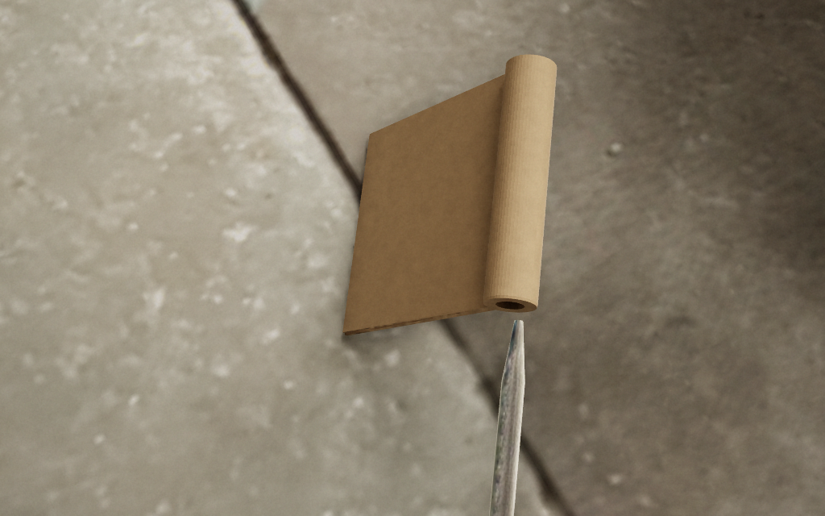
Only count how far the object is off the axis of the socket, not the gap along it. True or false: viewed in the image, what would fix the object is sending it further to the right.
False
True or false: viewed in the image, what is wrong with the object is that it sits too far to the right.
True
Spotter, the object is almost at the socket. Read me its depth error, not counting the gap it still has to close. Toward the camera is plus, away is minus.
-10 mm
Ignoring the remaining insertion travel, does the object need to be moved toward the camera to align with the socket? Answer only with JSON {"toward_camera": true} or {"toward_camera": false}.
{"toward_camera": true}
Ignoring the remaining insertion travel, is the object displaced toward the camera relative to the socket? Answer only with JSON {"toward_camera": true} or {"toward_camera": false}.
{"toward_camera": false}
